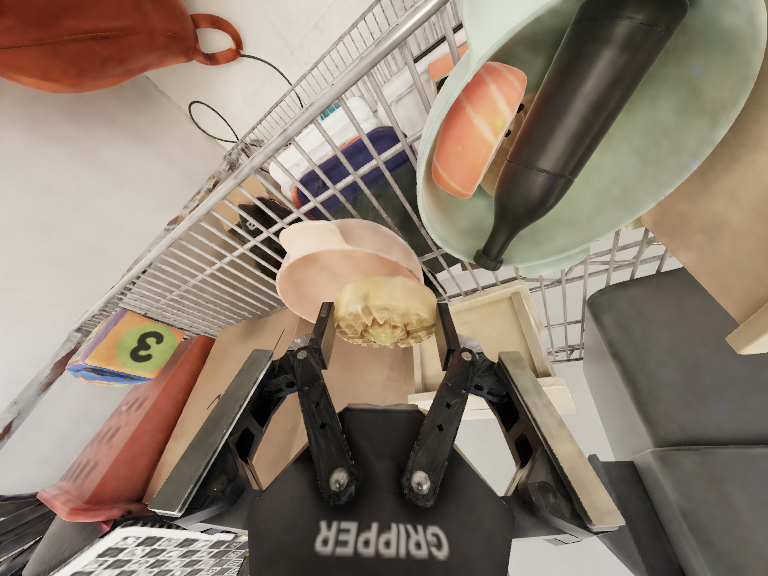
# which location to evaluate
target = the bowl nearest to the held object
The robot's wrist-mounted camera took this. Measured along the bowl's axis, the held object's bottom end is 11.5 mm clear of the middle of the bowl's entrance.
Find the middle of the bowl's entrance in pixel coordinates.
(352, 300)

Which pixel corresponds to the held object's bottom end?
(385, 303)

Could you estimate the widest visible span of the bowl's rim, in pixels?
144 px

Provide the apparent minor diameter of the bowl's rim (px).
80 px

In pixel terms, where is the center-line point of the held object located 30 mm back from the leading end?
(384, 342)

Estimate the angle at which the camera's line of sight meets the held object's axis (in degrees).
59°

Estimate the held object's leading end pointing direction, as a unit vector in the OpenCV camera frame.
[0.03, -0.83, 0.56]

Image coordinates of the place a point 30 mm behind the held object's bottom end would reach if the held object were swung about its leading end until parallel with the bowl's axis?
(384, 341)

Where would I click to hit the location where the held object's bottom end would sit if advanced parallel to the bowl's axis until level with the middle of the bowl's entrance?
(385, 290)

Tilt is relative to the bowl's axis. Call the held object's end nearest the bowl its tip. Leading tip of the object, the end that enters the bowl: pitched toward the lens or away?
Toward the lens

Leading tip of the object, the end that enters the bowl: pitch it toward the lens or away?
Away

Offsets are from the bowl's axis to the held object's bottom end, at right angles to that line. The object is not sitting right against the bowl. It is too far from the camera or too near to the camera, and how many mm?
Too near to the camera, by 17.6 mm.

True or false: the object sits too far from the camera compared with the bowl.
False
